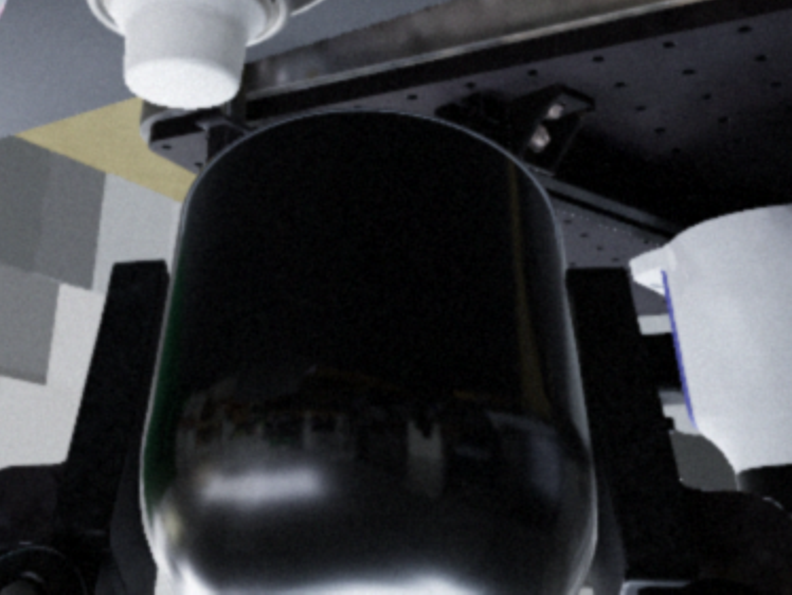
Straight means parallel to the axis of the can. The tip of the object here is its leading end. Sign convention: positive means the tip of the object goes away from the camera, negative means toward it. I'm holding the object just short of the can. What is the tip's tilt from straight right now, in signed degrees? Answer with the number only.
24.3
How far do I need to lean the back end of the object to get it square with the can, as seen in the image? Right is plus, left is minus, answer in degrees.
2.9°
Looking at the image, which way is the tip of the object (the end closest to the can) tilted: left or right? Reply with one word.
right
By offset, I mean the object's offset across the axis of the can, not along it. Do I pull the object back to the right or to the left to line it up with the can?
left
